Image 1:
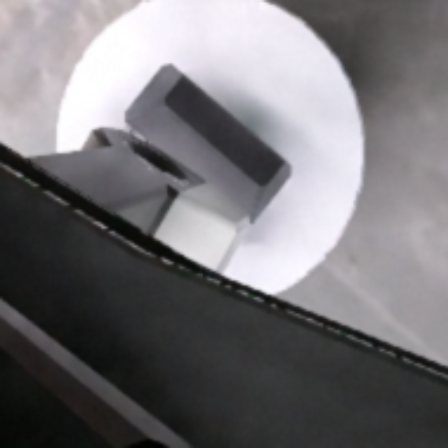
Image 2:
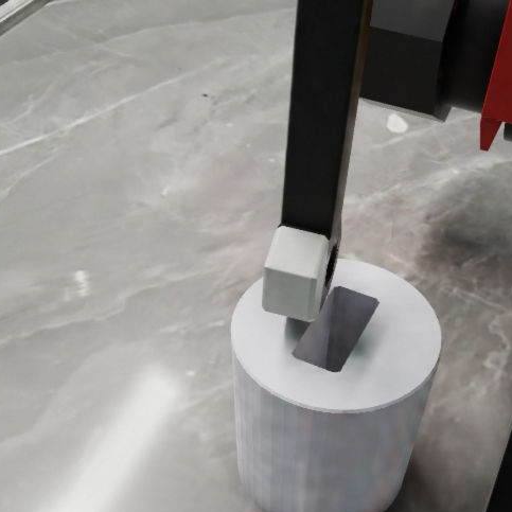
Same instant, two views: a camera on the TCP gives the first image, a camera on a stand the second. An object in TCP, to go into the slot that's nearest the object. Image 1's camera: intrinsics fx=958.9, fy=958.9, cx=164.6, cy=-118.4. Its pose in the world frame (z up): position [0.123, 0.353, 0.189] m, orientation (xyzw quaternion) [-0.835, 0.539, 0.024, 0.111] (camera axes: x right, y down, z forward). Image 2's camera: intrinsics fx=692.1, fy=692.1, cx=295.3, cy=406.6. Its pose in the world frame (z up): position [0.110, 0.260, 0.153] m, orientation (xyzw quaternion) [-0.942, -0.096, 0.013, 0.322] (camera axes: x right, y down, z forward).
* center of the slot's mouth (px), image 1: (206, 143)
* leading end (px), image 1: (168, 198)
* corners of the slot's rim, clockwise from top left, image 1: (166, 59), (296, 169), (248, 230), (120, 117)
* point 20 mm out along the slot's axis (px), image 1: (187, 160)
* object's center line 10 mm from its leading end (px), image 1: (149, 205)
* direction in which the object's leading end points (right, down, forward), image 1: [0.24, 0.22, 0.95]
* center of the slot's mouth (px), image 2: (337, 327)
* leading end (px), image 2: (299, 300)
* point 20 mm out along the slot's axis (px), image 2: (346, 251)
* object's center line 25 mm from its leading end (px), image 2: (311, 190)
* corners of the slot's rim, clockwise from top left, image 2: (335, 284), (381, 300), (338, 374), (289, 356)
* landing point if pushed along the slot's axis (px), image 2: (298, 315)
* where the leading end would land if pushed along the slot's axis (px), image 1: (172, 193)
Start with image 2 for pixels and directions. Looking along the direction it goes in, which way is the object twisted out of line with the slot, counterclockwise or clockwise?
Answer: It's twisted 8.9° counterclockwise out of line.
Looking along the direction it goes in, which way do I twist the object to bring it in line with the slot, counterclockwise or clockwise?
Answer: Twist it 8.9° clockwise.
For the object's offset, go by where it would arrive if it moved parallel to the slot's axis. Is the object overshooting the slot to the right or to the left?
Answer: left
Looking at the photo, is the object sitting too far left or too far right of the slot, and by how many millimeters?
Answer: Too far left, 8.2 mm
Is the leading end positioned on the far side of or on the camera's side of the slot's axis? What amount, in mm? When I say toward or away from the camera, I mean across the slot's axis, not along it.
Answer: 2.3 mm to the far side
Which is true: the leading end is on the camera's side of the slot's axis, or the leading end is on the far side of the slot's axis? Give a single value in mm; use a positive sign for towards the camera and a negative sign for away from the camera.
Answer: -2.3
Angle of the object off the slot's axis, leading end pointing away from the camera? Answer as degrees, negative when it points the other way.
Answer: -5.6
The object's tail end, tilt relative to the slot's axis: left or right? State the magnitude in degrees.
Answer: 2.2° right
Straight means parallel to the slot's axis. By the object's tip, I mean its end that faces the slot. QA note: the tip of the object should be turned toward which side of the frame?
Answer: Right
